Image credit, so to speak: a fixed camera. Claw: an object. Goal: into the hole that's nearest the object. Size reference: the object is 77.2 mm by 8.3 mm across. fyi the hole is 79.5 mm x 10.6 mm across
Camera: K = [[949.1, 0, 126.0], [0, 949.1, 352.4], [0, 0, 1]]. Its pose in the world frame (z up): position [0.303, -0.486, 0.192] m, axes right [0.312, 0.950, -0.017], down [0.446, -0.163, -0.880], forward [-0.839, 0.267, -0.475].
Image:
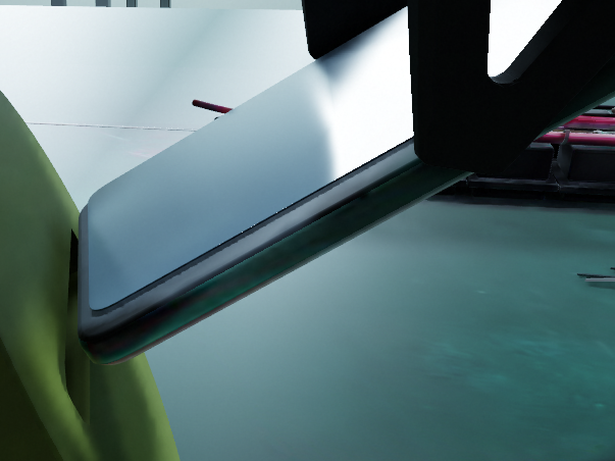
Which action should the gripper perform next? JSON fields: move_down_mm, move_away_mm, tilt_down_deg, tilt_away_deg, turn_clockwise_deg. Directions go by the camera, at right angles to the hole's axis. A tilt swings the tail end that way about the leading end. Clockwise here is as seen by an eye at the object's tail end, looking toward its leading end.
{"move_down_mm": 6.2, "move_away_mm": 2.3, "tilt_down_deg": 5, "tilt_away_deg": 2, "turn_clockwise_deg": 0}
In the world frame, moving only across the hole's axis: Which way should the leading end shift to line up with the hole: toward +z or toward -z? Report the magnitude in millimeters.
6 mm -z
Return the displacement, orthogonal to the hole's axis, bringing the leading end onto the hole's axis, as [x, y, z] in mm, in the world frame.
[1.0, 2.6, -6.0]
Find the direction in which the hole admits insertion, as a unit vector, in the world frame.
[-0.26, -0.87, -0.42]
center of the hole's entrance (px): (79, 313)
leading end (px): (83, 280)
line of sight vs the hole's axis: 78 degrees
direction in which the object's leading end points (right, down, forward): [-0.86, 0.47, 0.21]
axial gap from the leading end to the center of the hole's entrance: 4 mm
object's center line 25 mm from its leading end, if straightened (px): (189, 231)
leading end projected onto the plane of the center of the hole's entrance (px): (65, 288)
